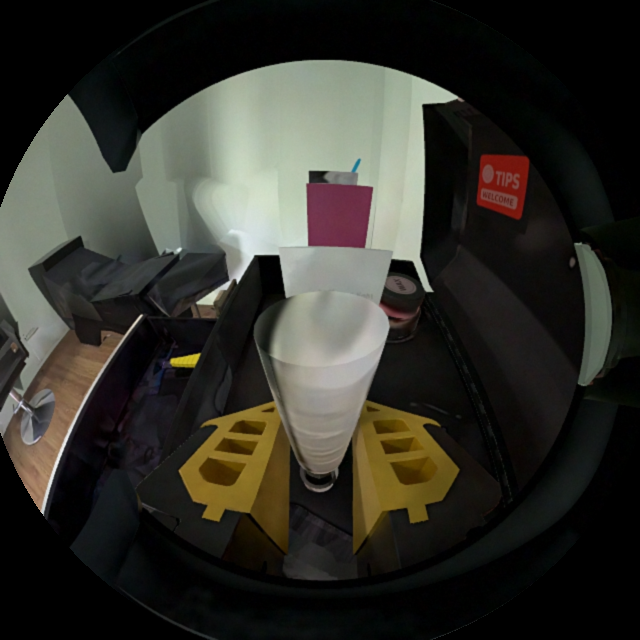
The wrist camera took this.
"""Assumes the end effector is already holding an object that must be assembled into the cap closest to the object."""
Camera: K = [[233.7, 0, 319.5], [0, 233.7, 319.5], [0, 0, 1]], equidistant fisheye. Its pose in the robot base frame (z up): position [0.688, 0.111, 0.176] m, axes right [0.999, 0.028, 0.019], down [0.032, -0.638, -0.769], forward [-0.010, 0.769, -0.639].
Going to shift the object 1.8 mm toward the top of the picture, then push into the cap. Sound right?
Not yet. That move goes the wrong way. Swing the object's tail end 3 degrees toward the bottom of the picture, pivoting on its leading end. Move the object 1.8 mm toward the bottom of the picture. Then guide it straight in.
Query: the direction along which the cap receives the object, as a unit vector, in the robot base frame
[0.00, 0.00, -1.00]
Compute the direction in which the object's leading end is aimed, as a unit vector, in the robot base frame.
[0.01, -0.05, -1.00]
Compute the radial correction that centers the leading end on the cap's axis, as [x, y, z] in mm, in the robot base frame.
[0.2, -1.8, 0.0]
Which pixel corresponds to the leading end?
(319, 465)
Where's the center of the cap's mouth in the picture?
(319, 471)
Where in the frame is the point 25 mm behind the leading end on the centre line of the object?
(319, 451)
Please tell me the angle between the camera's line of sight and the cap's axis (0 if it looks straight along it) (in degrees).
13 degrees
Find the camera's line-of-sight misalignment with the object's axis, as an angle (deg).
17 degrees
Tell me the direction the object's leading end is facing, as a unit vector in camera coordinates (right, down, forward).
[-0.01, 0.80, 0.60]
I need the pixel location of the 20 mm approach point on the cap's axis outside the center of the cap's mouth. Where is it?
(319, 463)
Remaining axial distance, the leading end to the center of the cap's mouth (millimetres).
Can't tell exactly when looking along the axis: probably 5 to 22 mm. A side view would settle it.
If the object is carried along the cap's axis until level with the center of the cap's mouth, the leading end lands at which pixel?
(318, 468)
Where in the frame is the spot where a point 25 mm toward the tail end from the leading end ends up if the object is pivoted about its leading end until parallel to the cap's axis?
(319, 453)
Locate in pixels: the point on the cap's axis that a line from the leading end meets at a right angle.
(319, 468)
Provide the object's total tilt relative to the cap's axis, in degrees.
3 degrees
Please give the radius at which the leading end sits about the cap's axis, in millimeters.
1.8 mm
